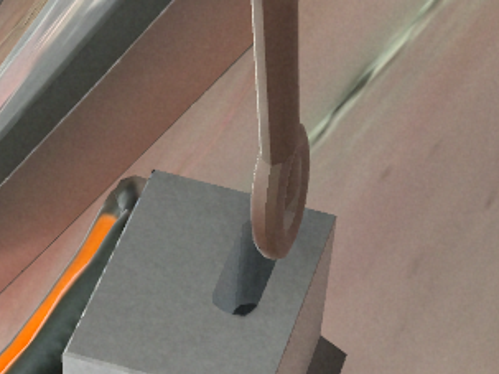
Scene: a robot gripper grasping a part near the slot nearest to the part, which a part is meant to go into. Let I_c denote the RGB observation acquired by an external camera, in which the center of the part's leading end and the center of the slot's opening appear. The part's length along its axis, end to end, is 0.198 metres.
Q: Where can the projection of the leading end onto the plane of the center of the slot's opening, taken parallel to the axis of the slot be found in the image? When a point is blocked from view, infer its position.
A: [279, 279]
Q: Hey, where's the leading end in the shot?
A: [282, 246]
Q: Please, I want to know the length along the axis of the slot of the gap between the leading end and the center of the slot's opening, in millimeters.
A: 10.0 mm
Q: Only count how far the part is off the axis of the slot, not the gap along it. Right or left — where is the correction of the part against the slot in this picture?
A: Left
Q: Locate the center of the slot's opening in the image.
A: [249, 265]
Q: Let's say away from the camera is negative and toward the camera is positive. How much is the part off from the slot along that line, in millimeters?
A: +3.1 mm
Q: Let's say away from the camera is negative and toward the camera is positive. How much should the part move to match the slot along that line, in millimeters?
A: -3.1 mm
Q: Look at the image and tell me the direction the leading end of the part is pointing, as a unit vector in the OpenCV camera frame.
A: [0.04, 0.72, 0.70]
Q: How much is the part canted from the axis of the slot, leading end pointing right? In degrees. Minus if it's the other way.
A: 6
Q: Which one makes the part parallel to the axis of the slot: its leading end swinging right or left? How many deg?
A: Left, 6°
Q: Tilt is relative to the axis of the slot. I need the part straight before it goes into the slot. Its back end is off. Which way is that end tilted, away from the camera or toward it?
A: Away from the camera.
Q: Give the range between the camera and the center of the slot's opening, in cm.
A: 41.2 cm
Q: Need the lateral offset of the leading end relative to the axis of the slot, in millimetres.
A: 7.3 mm
